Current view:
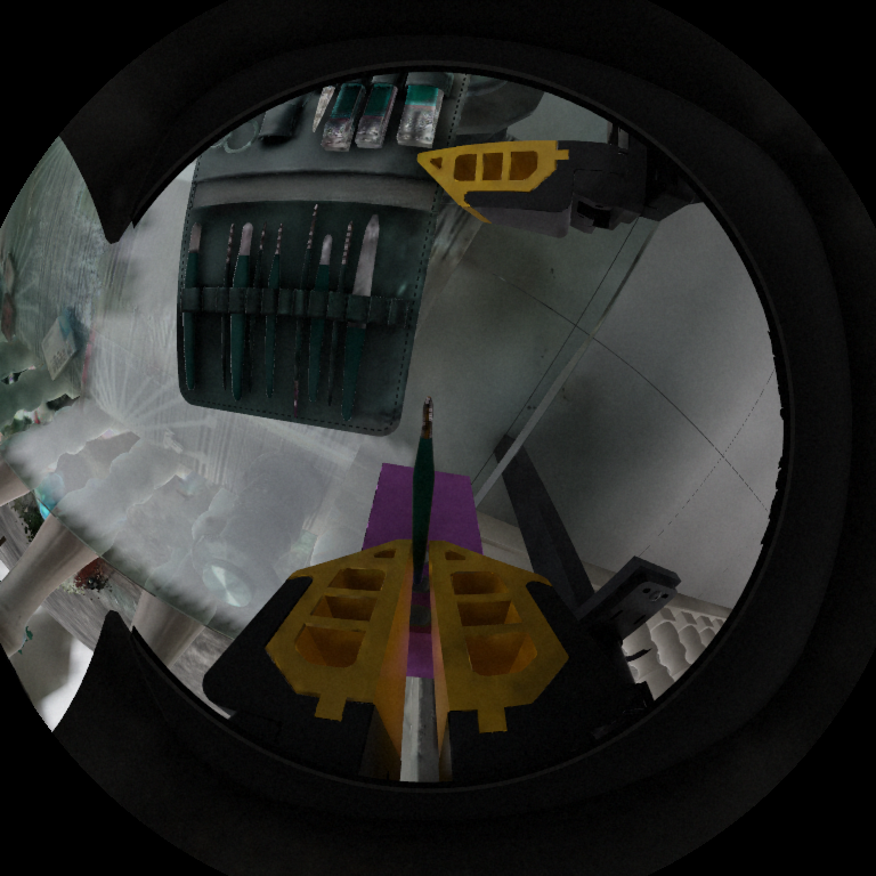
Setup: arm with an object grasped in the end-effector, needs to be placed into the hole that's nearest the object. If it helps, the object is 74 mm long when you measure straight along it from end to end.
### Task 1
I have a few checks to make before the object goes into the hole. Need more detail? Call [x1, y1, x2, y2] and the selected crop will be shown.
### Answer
[370, 480, 490, 600]
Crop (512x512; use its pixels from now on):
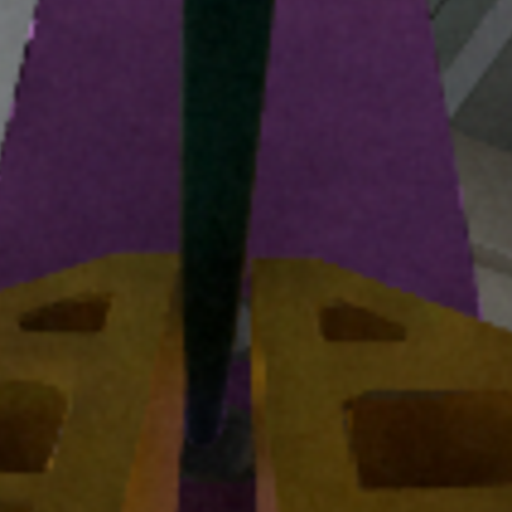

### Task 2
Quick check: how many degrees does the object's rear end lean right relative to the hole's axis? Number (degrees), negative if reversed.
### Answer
-4

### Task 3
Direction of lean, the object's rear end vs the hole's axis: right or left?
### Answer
left

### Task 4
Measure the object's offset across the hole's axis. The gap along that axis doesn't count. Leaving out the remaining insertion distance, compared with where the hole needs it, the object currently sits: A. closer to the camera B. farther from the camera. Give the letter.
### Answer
A

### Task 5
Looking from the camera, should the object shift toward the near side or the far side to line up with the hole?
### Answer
Far side

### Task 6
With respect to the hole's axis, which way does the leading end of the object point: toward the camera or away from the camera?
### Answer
away

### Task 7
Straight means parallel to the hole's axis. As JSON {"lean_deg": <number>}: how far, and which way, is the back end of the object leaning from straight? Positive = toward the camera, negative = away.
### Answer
{"lean_deg": 14}
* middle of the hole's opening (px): [201, 440]
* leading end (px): [202, 440]
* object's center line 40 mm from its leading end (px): [221, 141]
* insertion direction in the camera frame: [-0.19, 0.89, 0.42]
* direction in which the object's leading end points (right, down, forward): [-0.08, 0.78, 0.63]
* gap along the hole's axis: 2 mm
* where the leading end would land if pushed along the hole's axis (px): [198, 456]
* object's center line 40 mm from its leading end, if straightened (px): [298, 45]
